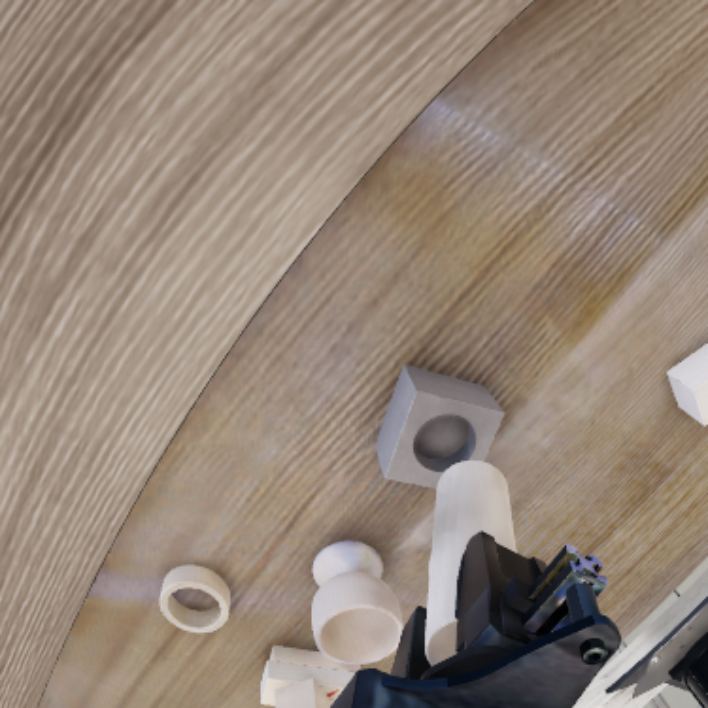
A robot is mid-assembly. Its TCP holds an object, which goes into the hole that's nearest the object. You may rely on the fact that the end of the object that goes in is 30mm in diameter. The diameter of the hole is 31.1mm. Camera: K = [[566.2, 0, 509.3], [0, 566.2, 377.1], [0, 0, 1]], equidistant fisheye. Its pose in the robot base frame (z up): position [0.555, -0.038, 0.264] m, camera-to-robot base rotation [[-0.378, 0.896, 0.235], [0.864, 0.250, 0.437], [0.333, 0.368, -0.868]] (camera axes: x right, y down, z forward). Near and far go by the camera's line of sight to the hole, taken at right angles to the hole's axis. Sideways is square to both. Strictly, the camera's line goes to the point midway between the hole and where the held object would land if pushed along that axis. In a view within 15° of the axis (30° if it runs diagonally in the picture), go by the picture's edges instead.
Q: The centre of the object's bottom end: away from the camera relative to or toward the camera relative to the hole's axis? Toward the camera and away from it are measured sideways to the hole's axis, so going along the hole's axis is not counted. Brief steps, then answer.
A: Leading end at (472, 491), hole at (445, 443)
Gap along the axis ≈ 38.3 mm
Pushed straight in, it lands at (450, 448)
Its miss has a component of 6.5 px away from the camera
Scale that way ≈ 1.78 px/mm
Offset = 6.5 / 1.78 = 3.7 mm
Answer: away
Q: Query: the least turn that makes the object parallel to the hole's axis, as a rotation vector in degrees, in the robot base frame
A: [-16, -3, 0]
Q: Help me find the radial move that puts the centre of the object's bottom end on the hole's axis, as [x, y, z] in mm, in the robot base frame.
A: [-1.9, -3.3, 0.0]
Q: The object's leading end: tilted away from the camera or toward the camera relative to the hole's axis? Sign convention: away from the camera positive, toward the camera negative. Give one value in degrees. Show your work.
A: Leading end at (472, 491)
30 mm back along its center line: (473, 532)
If it were straight, that would be at (494, 533)
The difference has a component of 9.0 px toward the camera
At about 1.98 px/mm, that's 9.0 / 1.98 = 4.5 mm
Its tail end leans asin(4.5 / 30) = 9° that way, so its leading end points away from the camera
Answer: 9
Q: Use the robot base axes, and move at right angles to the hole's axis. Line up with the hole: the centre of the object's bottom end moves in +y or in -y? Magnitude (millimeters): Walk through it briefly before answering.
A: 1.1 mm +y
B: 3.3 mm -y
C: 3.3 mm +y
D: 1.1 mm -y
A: Move right ≈ -1.1 mm, along [-0.69, 0.72, 0.00]
Move away from the camera ≈ -3.6 mm, along [0.72, 0.69, 0.00]
y: -1.1 × 0.72 + -3.6 × 0.69 = -3.3 mm
Answer: B
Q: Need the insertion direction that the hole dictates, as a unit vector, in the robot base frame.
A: [0.00, 0.00, -1.00]
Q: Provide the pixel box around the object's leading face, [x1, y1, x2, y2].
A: [436, 460, 507, 521]
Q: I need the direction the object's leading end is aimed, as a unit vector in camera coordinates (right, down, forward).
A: [-0.07, -0.33, 0.94]
